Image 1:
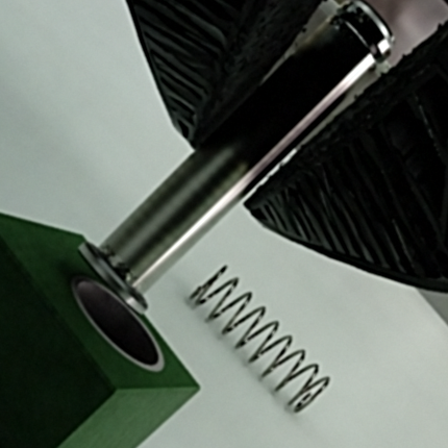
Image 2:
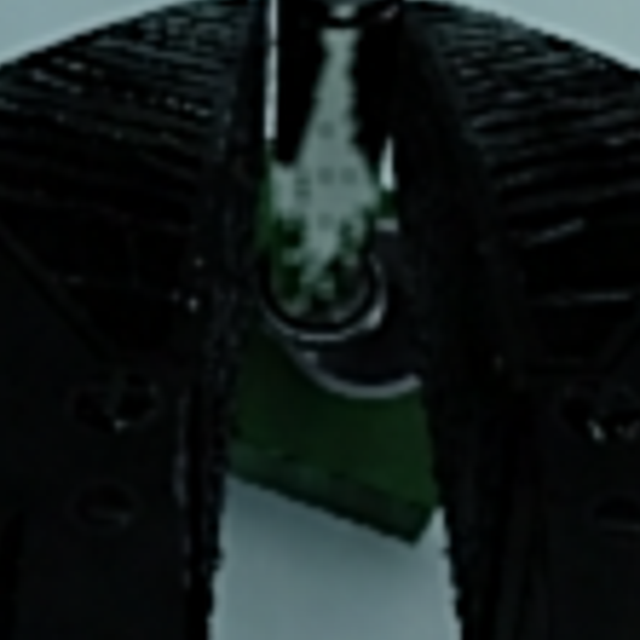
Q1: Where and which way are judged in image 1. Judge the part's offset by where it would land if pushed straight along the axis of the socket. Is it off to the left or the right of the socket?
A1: left

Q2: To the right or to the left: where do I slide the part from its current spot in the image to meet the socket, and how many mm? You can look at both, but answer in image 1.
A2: To the right, 5.8 mm

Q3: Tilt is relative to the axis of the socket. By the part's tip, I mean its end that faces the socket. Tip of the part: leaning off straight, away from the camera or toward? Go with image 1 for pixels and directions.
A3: Toward
